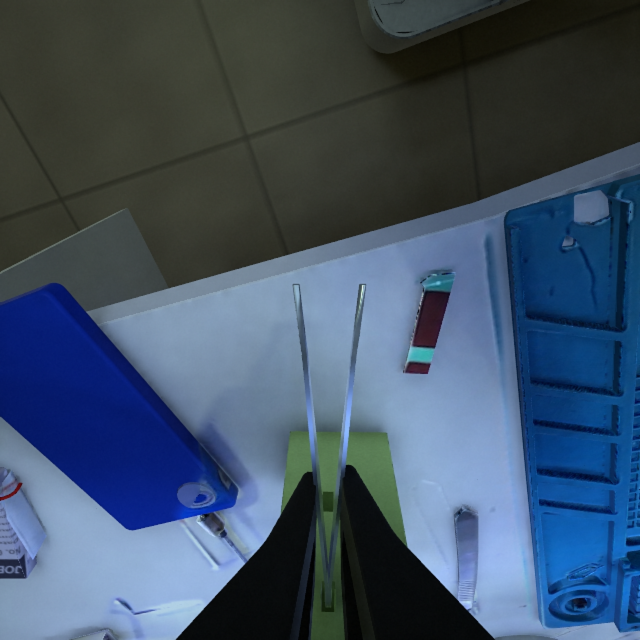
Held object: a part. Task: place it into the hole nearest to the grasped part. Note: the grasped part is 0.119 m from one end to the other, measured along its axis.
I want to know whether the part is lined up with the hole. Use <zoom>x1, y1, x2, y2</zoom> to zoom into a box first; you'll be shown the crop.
<zoom>290, 530, 400, 640</zoom>
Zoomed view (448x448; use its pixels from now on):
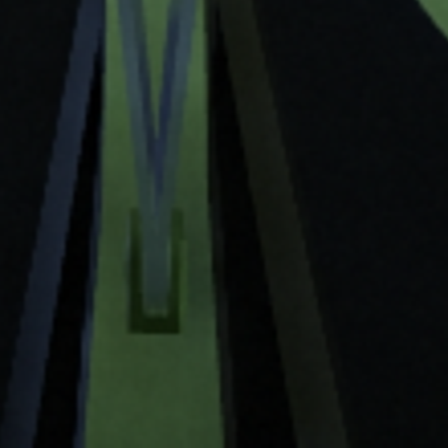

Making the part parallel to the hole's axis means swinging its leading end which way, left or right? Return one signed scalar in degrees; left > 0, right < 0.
+0.4

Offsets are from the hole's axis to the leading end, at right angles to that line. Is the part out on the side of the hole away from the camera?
No

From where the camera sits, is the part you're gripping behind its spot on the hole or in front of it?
In front

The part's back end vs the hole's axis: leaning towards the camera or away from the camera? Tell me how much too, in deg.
4.3 degrees towards

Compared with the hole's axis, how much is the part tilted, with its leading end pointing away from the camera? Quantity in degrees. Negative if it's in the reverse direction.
+4.3

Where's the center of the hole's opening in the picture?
(155, 269)

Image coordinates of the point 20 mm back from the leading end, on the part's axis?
(155, 160)

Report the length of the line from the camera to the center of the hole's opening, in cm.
16.9 cm

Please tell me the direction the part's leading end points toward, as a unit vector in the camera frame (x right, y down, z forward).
[0.01, 0.84, 0.54]

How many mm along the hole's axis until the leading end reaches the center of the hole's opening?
0.9 mm
